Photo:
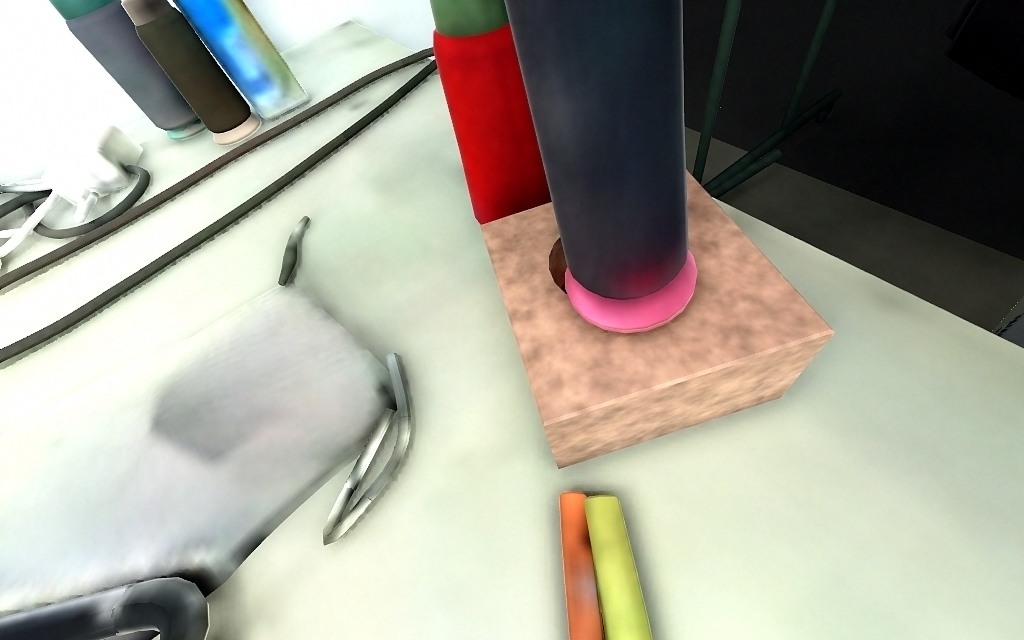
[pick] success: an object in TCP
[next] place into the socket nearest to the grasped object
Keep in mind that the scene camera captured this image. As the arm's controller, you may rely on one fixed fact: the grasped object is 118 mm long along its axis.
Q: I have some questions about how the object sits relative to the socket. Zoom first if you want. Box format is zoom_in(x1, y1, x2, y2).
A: zoom_in(440, 0, 970, 530)
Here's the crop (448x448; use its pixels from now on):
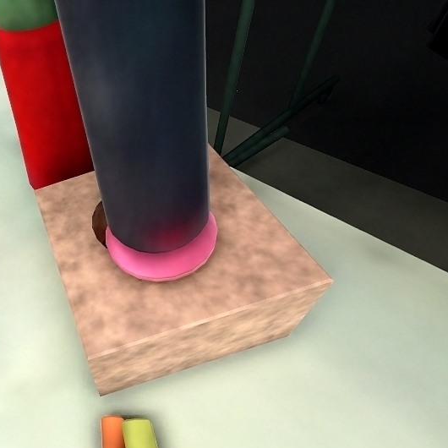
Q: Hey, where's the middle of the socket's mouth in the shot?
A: (140, 218)
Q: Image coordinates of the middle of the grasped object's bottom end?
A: (159, 237)
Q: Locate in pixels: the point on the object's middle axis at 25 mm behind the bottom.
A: (154, 187)
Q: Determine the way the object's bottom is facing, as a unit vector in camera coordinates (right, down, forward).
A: [0.29, 0.56, 0.78]
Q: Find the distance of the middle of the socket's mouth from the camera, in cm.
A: 14.8 cm
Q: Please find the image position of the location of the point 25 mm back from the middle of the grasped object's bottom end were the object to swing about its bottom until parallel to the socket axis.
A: (162, 187)
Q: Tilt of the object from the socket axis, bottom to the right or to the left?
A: right
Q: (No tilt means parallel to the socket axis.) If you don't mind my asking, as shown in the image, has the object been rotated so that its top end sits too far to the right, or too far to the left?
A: Its top end sits 6° too far to the left.
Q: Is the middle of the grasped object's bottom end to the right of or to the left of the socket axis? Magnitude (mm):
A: right, 7 mm
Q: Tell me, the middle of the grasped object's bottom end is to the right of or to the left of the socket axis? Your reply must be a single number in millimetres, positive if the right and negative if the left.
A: 7
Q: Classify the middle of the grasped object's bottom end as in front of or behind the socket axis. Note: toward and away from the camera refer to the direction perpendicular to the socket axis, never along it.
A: in front
